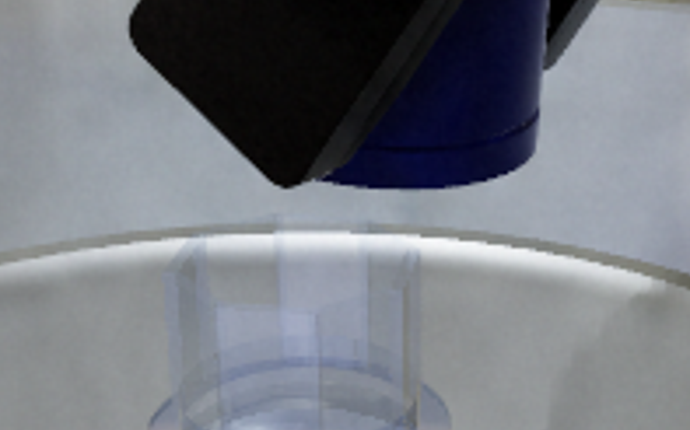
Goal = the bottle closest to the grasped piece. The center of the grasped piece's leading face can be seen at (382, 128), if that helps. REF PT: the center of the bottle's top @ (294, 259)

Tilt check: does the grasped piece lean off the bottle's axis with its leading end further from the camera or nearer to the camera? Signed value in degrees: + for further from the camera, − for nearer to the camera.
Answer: 1

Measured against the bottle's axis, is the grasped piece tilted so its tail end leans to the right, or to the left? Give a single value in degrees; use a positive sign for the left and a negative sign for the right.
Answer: -3

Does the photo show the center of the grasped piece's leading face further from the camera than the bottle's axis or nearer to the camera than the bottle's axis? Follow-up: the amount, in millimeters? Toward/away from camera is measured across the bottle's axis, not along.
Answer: further, 0.9 mm

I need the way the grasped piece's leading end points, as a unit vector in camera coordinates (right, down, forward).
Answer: [-0.15, 0.89, 0.42]

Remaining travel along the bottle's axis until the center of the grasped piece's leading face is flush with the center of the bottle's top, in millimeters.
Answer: 14.4 mm

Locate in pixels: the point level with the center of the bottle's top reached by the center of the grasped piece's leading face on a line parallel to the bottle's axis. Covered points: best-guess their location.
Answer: (383, 254)

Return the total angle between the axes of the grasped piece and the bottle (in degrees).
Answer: 4°
